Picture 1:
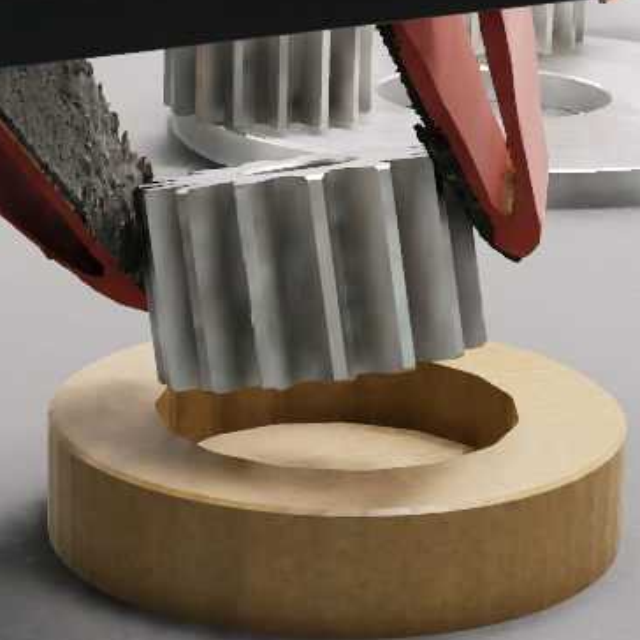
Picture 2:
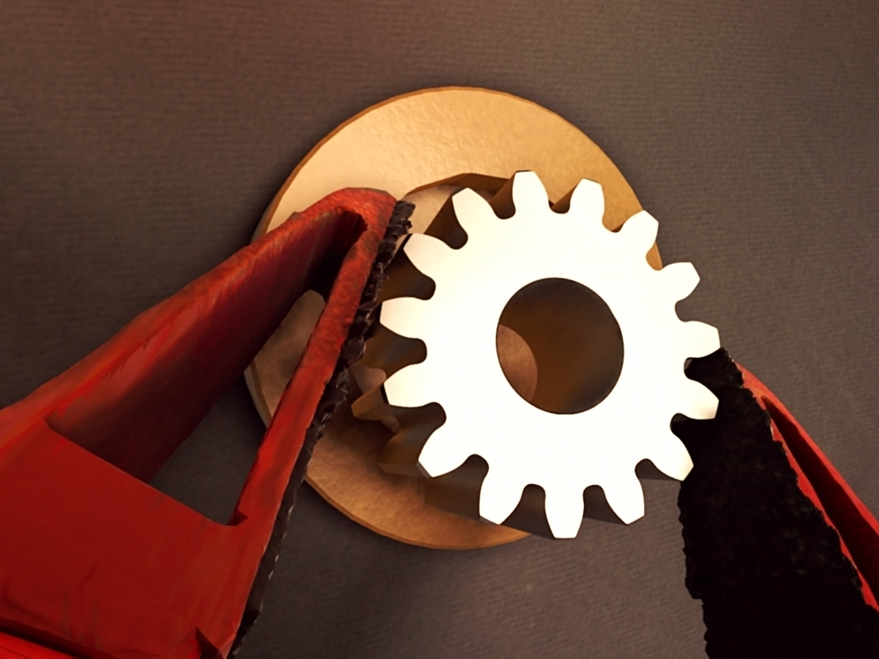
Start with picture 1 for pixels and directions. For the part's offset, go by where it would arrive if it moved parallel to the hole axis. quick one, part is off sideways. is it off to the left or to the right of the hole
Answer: to the left

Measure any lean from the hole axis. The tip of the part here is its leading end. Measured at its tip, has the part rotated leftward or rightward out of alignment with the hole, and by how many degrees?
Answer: Rightward, 8.9°

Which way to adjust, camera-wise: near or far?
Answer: Far.

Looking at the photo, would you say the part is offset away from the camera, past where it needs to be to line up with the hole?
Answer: No

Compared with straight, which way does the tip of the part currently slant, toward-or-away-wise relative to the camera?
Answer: Toward the camera

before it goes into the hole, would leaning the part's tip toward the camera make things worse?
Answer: yes

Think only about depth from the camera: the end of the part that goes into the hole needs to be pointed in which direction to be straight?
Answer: Away from the camera
